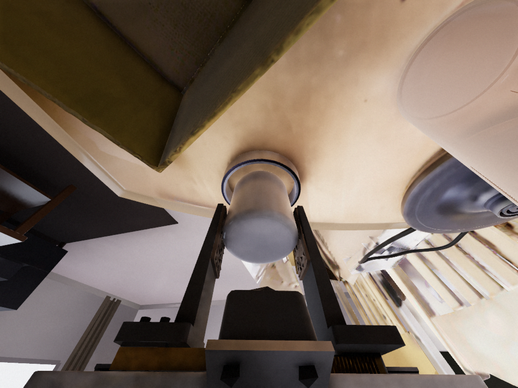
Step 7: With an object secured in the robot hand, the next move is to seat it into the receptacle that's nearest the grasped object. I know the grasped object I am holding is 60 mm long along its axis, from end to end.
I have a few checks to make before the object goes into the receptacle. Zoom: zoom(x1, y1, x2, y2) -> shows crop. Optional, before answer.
zoom(160, 110, 350, 300)
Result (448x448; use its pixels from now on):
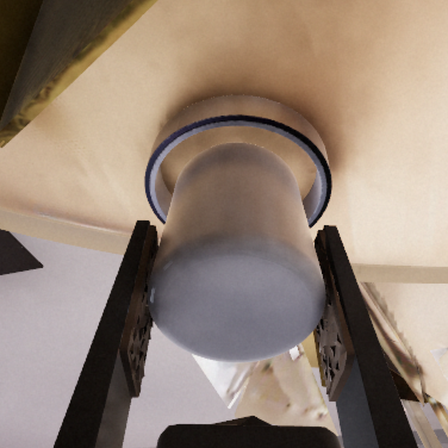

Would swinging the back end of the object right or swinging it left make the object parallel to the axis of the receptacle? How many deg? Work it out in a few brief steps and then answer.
Leading end at [236, 196]
50 mm back along its center line: [236, 286]
If it were straight, that would be at [233, 305]
The difference has a component of 2.5 px right
At about 3.22 px/mm, that's 2.5 / 3.22 = 0.8 mm
Its back end leans asin(0.8 / 50) = 1° that way, so its leading end points left
So: 1° left

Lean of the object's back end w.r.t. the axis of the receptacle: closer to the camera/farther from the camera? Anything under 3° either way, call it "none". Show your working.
Leading end at [236, 196]
50 mm back along its center line: [236, 286]
If it were straight, that would be at [233, 305]
The difference has a component of 16.7 px closer to the camera
At about 1.79 px/mm, that's 16.7 / 1.79 = 9.3 mm
Its back end leans asin(9.3 / 50) = 11° that way, so its leading end points farther from the camera
So: closer

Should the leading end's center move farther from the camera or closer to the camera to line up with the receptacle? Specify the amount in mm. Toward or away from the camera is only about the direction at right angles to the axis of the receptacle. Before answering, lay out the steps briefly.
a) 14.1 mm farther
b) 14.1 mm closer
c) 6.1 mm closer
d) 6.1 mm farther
Leading end at [236, 196], receptacle at [237, 195]
Gap along the axis ≈ 7.3 mm
Pushed straight in, it lands at [236, 184]
Its miss has a component of 10.5 px closer to the camera
Scale that way ≈ 1.73 px/mm
Offset = 10.5 / 1.73 = 6.1 mm
So: d
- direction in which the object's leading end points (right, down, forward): [0.01, -0.55, 0.84]
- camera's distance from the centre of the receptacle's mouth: 17.6 cm
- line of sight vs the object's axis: 33°
